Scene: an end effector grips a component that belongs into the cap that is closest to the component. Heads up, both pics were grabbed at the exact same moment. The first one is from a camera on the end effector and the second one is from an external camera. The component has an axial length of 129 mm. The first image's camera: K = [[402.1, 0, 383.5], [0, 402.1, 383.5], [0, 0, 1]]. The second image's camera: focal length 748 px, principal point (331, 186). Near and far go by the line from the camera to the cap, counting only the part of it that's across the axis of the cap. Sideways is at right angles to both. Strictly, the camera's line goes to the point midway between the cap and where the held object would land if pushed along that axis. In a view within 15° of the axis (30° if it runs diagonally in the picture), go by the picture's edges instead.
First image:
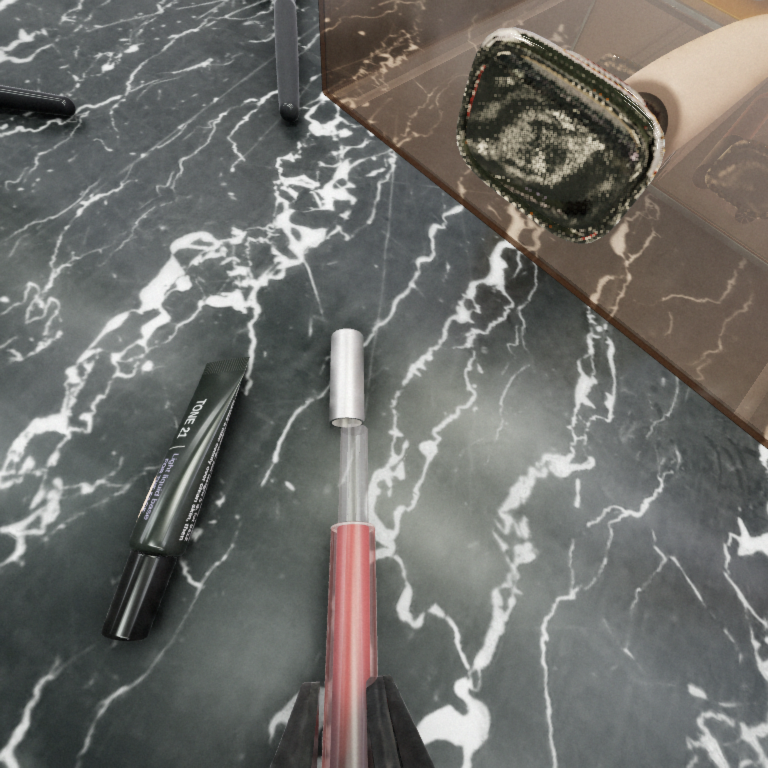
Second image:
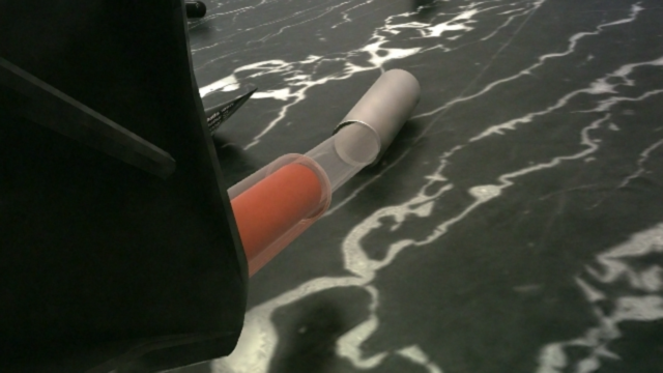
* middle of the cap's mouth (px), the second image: (356, 145)
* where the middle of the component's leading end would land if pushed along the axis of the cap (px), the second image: (365, 136)
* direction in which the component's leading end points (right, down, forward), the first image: [-0.03, -0.84, 0.54]
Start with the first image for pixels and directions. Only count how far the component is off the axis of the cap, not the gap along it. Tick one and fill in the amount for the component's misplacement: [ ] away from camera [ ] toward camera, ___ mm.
Toward camera, 2.4 mm
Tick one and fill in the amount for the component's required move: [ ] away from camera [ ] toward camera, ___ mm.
Away from camera, 2.4 mm
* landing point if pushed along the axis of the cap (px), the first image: (354, 421)
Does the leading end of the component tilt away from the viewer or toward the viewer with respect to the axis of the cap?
away
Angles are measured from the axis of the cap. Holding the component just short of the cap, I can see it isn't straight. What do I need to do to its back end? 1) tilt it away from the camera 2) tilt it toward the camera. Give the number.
1
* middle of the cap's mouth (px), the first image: (346, 423)
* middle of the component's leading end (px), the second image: (360, 142)
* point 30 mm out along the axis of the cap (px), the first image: (346, 500)
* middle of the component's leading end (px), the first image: (354, 429)
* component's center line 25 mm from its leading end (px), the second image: (320, 172)
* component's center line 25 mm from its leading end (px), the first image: (353, 493)
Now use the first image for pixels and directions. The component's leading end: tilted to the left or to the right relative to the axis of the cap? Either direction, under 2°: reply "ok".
ok
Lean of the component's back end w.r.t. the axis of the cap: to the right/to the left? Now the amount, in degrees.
left, 1°
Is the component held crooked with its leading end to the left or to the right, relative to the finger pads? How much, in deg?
right, 1°
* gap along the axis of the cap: 3.5 mm
